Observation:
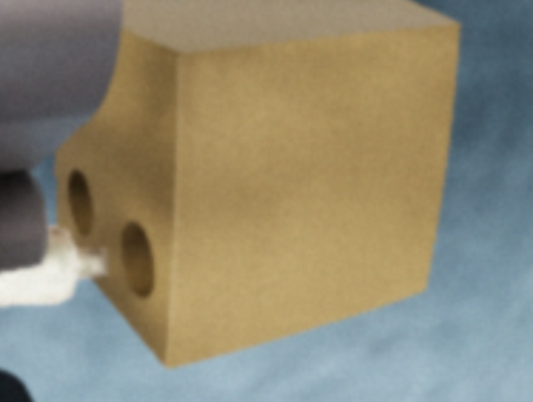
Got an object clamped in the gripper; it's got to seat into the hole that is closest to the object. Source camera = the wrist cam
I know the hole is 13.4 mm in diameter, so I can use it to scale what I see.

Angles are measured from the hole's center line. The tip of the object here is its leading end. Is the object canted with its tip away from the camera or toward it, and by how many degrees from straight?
Tip toward the camera, 12.9°

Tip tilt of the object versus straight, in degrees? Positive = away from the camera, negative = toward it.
-12.9°

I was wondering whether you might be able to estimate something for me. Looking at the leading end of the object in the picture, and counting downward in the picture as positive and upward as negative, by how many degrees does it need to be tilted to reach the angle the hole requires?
-7.9°

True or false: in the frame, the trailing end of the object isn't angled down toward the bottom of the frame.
True

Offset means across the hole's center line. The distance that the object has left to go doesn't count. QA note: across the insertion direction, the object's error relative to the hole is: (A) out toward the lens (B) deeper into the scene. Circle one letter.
A
